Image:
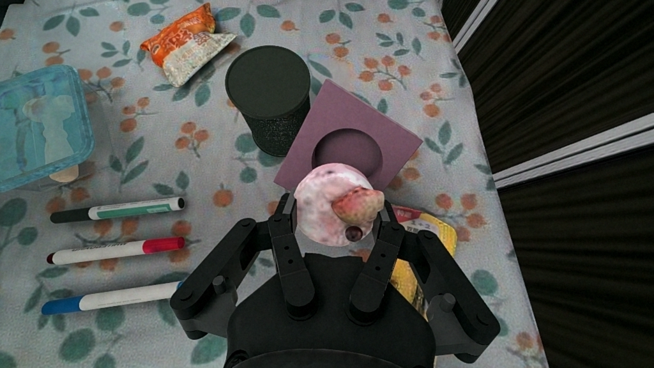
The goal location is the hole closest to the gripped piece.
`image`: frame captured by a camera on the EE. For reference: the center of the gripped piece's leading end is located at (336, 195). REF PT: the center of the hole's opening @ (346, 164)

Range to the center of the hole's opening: 21.4 cm
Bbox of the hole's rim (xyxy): [311, 128, 382, 195]
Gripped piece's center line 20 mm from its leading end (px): (334, 208)
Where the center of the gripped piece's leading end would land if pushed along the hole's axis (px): (337, 179)
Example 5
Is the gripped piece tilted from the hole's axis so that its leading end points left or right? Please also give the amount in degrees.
0°
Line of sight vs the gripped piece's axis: 30°
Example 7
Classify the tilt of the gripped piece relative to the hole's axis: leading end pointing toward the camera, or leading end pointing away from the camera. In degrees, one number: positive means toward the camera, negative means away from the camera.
1
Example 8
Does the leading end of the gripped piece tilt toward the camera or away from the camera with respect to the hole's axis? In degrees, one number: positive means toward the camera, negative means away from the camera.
1
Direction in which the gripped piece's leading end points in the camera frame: [0.09, -0.46, 0.88]
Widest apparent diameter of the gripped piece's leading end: 71 px
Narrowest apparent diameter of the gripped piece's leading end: 61 px
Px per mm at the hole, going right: 1.0
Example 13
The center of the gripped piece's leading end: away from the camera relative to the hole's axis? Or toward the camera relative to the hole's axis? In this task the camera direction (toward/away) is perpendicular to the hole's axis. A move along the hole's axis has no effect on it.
Away
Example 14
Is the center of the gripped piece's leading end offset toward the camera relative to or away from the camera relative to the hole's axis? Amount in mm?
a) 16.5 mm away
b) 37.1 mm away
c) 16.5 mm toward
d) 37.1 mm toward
a
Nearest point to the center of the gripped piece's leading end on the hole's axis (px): (346, 179)
